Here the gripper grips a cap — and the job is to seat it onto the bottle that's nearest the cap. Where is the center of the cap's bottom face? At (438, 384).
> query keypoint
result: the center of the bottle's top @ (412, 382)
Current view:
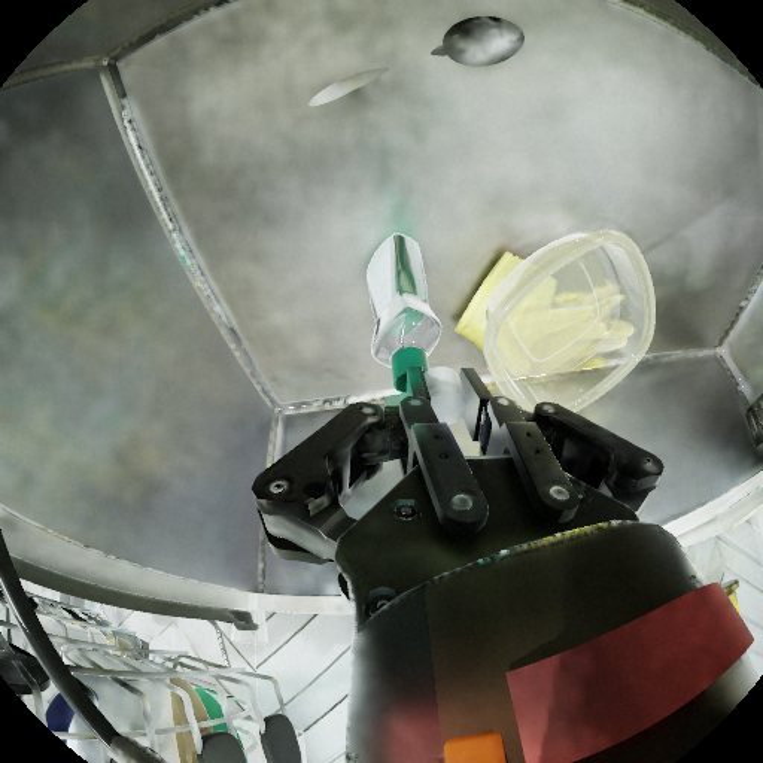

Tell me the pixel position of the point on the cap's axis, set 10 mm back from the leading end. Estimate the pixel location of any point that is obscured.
(442, 397)

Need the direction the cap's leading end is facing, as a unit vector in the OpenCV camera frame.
[-0.03, -0.63, 0.78]

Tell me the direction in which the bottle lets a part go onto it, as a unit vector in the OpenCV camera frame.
[-0.06, -0.78, 0.62]

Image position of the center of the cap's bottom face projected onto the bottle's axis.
(413, 390)

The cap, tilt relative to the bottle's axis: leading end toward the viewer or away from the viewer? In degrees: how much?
away, 13°

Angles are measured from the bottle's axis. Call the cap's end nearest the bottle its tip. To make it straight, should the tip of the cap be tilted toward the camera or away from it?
The tip should be tilted 13° toward the camera.

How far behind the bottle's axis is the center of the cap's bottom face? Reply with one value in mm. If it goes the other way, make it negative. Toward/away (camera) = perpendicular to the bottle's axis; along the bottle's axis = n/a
-0.6
